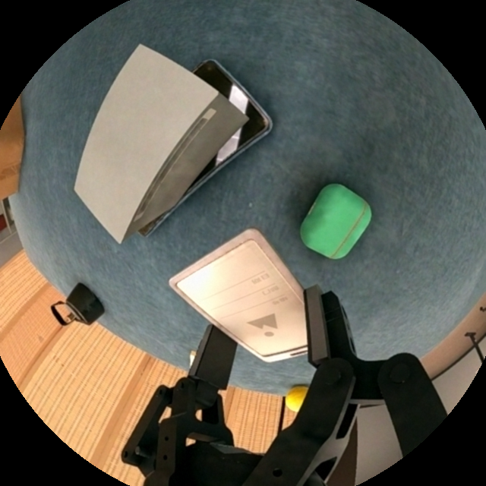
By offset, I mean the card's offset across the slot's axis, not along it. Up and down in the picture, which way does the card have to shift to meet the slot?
Up
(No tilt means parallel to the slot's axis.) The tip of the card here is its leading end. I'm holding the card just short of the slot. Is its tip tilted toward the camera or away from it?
Toward the camera.
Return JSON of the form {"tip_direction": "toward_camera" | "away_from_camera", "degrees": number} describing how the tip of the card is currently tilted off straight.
{"tip_direction": "toward_camera", "degrees": 6}
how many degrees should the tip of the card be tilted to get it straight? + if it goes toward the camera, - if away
-6°
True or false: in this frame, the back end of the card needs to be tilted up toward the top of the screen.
True
